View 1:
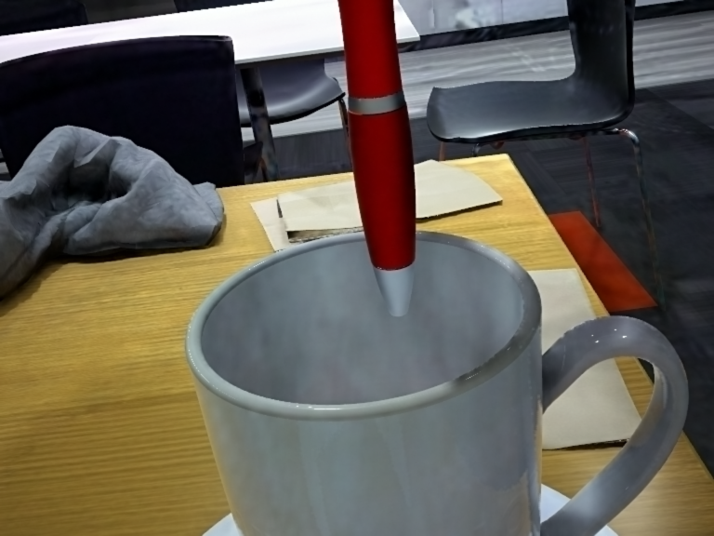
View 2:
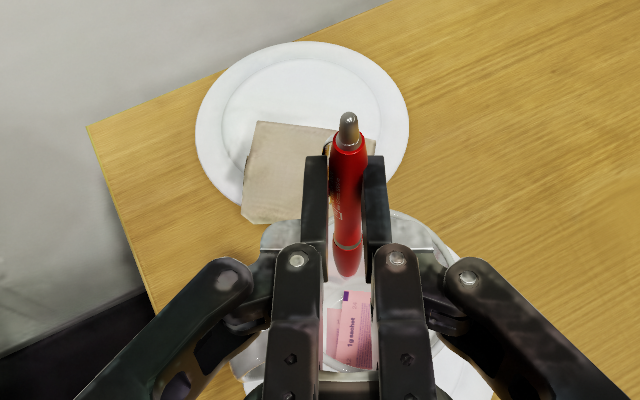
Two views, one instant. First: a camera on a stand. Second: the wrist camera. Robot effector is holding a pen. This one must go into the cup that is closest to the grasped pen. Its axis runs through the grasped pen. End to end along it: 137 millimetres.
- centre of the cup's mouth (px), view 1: (359,303)
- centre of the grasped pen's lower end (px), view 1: (398,313)
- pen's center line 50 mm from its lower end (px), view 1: (377,112)
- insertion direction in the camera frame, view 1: [0.12, 0.88, 0.45]
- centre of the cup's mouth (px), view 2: (372,285)
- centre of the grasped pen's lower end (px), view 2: (347,276)
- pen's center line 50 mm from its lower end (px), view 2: (347,238)
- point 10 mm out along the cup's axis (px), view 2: (373,279)
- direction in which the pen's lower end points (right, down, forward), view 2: [0.04, 0.46, 0.89]
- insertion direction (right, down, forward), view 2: [0.03, 0.45, 0.89]
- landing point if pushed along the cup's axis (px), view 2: (347,277)
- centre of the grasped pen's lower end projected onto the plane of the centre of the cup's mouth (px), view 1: (399,318)
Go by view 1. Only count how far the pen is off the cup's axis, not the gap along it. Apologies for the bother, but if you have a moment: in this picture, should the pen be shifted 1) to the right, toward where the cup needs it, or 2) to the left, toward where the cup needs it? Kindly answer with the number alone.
2
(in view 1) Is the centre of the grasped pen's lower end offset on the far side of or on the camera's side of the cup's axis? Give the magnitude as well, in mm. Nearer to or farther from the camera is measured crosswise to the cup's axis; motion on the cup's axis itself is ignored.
camera's side, 9.7 mm
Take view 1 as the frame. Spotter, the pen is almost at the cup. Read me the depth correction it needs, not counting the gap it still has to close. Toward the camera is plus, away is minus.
-9.7 mm
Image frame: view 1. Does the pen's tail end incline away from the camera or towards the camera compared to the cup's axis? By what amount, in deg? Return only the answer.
towards, 0.9 degrees
